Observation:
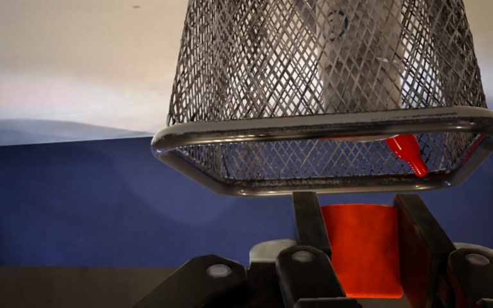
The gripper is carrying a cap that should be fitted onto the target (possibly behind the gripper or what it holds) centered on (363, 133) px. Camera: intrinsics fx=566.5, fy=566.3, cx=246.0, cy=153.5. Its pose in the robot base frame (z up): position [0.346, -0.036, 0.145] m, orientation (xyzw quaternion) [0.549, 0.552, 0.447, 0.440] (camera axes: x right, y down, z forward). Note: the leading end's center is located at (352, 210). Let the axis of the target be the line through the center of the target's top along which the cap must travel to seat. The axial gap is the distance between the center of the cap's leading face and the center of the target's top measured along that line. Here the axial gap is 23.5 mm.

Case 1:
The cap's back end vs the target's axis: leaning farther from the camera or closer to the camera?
closer
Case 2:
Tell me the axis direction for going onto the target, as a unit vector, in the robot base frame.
[0.00, 0.00, -1.00]
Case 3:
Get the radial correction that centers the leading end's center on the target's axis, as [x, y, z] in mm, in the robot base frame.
[-1.5, 4.3, 0.0]
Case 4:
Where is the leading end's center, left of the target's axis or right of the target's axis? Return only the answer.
left
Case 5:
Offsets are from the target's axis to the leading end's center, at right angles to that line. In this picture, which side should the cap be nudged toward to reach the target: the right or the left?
It should be nudged toward the right.
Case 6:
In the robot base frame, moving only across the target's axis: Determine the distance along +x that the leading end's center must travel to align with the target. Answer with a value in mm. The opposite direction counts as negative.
-1.5
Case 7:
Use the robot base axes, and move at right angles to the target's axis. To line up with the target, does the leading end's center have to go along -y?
no
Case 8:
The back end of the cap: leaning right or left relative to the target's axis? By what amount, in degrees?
1° left
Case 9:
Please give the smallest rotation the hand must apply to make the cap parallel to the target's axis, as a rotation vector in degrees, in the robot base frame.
[-1, 2, 0]
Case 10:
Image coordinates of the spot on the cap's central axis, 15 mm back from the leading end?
(353, 261)
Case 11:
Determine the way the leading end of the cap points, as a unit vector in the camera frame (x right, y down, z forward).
[0.01, -0.97, 0.24]
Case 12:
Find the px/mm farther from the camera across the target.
0.8
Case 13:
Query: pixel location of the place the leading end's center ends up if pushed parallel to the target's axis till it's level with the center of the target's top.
(348, 134)
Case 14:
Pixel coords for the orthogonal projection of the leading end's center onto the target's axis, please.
(367, 210)
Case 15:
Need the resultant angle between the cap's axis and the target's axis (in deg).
2
